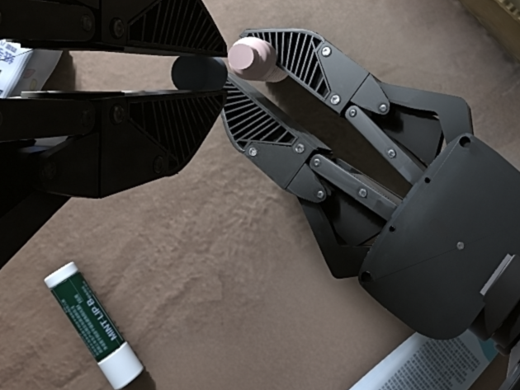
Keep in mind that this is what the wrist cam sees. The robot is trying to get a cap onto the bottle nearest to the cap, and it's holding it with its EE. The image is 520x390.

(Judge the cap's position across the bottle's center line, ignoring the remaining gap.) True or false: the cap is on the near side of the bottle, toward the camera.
False

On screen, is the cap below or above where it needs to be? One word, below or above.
below

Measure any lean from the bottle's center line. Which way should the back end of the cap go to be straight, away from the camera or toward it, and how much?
Toward the camera, 14 degrees.

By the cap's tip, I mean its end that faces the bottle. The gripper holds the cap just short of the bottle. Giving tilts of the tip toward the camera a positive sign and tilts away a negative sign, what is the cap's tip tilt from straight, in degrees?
+14°

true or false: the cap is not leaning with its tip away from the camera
true
